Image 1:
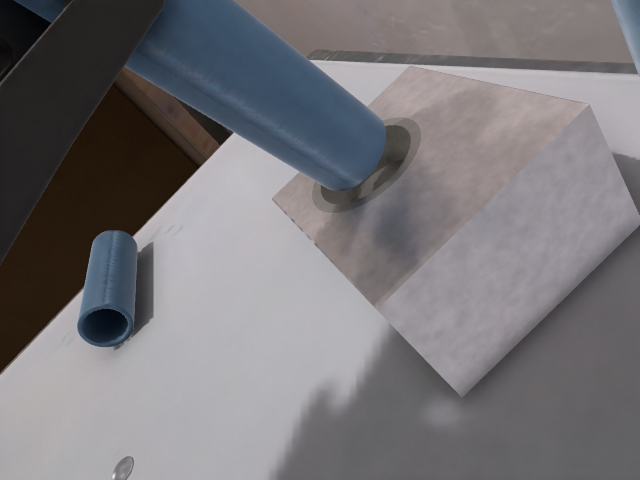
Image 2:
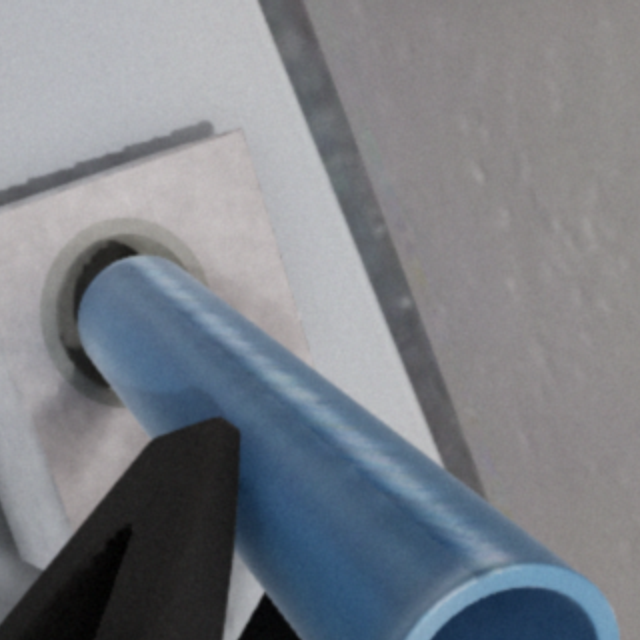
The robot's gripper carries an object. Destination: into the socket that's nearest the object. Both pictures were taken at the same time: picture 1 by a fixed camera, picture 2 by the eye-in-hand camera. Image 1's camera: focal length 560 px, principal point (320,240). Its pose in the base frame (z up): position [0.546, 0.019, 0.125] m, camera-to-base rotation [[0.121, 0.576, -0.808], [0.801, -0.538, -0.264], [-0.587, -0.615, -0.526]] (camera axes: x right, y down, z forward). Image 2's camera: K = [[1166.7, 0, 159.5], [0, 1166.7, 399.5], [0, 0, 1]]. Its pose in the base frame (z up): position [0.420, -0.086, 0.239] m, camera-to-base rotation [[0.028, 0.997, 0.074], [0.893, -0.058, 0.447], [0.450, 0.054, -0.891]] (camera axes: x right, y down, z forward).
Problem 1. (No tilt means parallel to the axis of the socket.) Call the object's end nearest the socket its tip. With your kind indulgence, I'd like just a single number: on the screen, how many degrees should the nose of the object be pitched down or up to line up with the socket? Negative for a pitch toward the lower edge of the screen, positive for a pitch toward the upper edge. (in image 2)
-15.3°
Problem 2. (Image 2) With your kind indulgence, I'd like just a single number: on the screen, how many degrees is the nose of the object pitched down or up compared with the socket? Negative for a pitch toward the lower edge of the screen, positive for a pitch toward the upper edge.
+15.3°
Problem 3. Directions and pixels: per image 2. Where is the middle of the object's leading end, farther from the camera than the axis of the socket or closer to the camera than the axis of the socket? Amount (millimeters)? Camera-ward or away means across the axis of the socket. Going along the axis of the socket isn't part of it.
Closer, 0.5 mm
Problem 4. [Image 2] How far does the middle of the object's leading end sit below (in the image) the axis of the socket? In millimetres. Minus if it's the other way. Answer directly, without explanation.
0.9
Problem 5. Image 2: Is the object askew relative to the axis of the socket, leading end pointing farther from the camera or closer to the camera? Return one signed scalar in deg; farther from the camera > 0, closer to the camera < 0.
10.7
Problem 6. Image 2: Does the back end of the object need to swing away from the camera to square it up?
Yes
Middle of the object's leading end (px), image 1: (351,151)
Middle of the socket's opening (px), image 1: (363,163)
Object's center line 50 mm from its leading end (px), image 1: (187,37)
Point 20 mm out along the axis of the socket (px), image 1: (318,106)
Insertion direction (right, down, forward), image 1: [0.59, 0.62, 0.53]
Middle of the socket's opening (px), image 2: (129,313)
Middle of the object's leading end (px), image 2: (140,318)
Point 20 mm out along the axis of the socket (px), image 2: (183,311)
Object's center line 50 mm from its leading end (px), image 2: (238,417)
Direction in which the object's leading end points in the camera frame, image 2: [-0.27, -0.32, 0.91]
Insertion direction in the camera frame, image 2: [-0.45, -0.05, 0.89]
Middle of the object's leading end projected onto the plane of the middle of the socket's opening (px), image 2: (127,318)
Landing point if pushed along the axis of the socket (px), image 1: (363,166)
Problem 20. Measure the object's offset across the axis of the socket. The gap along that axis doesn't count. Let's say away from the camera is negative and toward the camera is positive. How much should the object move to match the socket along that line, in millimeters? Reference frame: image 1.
-0.8 mm
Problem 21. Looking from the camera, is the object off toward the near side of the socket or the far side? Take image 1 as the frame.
Near side
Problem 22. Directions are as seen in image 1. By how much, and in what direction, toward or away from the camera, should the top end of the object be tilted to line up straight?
13.9° away from the camera
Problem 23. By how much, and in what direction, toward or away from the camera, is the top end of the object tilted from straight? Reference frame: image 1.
13.9° toward the camera
